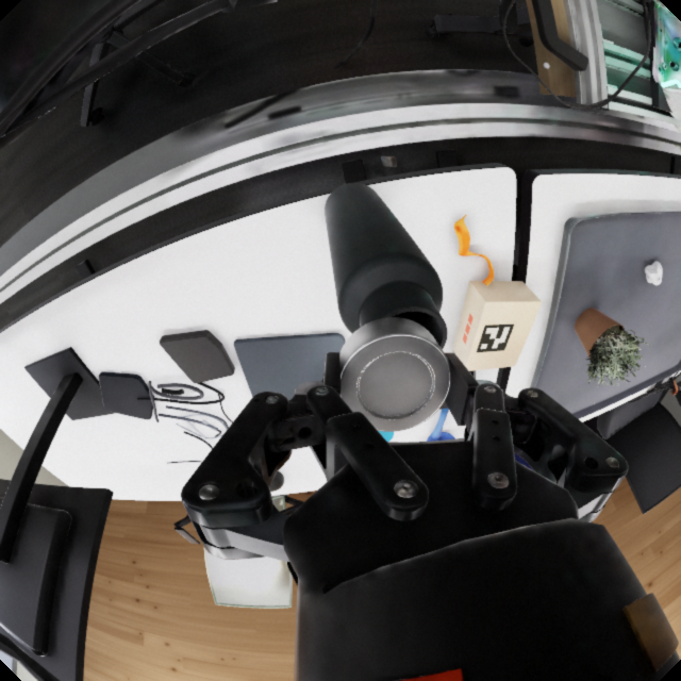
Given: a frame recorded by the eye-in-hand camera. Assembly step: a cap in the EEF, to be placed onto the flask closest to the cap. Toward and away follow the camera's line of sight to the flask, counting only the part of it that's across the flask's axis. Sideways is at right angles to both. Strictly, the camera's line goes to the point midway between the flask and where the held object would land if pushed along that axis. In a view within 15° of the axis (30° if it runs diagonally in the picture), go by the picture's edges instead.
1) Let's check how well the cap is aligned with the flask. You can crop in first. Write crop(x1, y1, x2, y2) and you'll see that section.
crop(250, 250, 500, 500)
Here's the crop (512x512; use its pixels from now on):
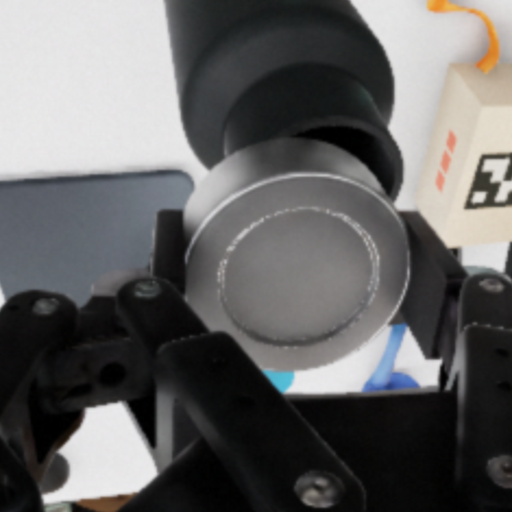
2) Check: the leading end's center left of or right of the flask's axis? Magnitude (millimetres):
Left, 13.3 mm
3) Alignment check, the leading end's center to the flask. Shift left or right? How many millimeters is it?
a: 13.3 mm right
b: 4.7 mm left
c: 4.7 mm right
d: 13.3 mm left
a
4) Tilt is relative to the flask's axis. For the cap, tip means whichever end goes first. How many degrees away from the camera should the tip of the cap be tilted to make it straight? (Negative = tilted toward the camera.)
-16°
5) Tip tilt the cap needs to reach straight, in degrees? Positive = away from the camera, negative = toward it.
-16°
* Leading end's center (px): (286, 238)
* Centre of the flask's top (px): (322, 190)
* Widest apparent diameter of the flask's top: 174 px
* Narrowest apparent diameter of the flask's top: 128 px
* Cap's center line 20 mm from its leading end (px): (298, 278)
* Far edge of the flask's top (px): (338, 246)
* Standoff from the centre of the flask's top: 13.4 mm
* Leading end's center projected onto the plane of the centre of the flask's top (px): (276, 204)
